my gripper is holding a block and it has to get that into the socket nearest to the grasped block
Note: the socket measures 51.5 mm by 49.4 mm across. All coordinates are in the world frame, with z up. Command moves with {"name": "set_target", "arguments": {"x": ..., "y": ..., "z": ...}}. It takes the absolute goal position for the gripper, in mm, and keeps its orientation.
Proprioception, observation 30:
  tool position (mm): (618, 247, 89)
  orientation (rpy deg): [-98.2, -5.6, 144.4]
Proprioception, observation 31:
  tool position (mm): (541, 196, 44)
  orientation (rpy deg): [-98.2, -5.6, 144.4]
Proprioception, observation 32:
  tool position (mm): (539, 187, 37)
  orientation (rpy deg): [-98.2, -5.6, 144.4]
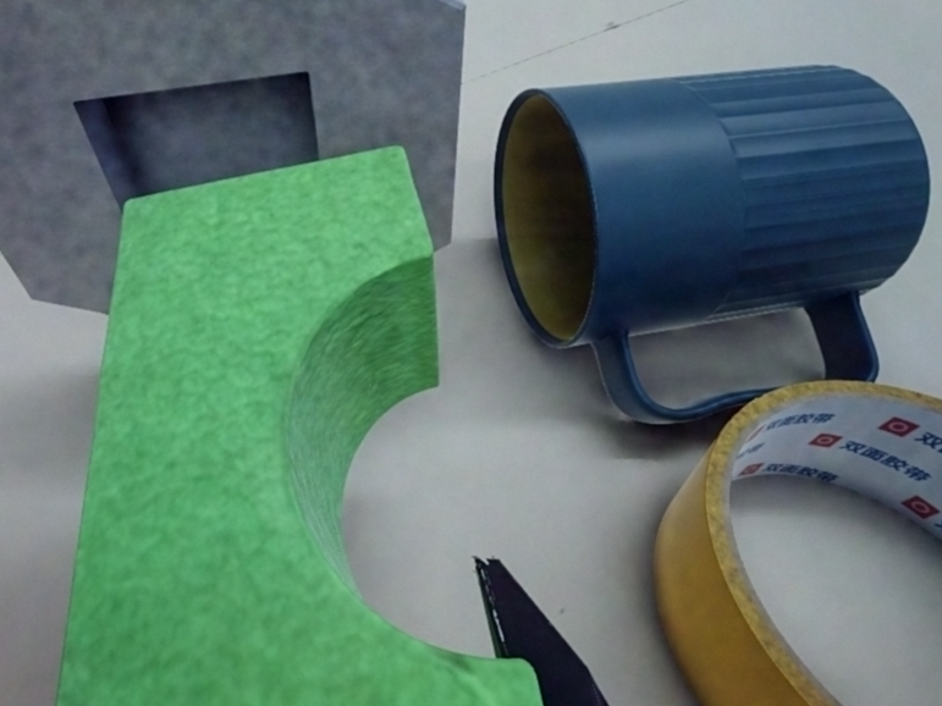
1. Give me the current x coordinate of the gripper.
539 mm

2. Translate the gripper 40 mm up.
{"name": "set_target", "arguments": {"x": 539, "y": 187, "z": 77}}
